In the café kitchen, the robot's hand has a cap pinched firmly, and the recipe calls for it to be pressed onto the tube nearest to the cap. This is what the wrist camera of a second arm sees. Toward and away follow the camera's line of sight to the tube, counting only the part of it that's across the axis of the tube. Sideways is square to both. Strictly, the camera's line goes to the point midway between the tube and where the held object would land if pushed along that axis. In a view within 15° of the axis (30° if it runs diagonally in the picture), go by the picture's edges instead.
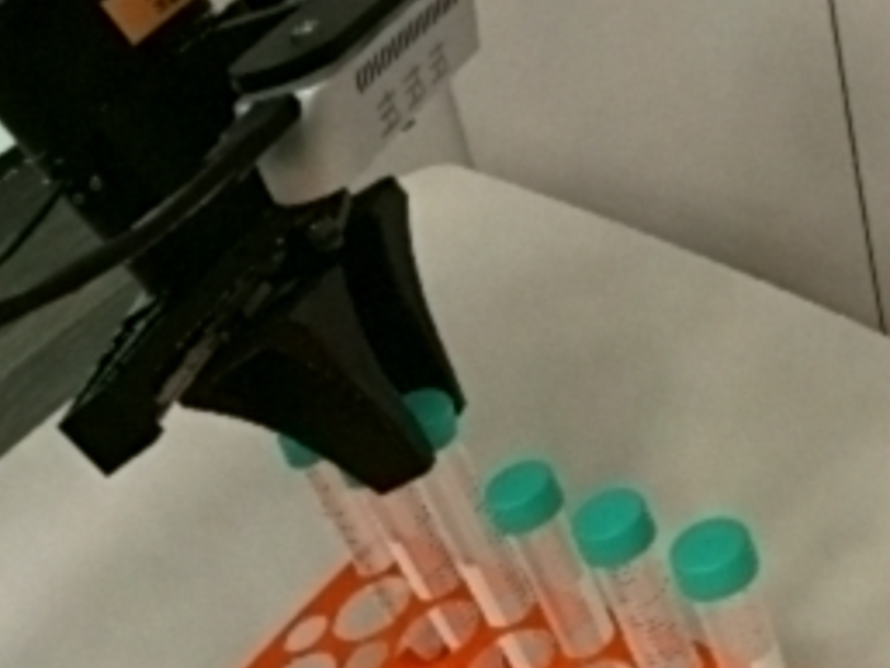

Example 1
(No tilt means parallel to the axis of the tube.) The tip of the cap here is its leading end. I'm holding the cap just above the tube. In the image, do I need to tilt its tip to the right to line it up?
Yes
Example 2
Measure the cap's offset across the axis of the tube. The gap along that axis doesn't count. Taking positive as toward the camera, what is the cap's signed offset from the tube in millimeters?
-4.2 mm
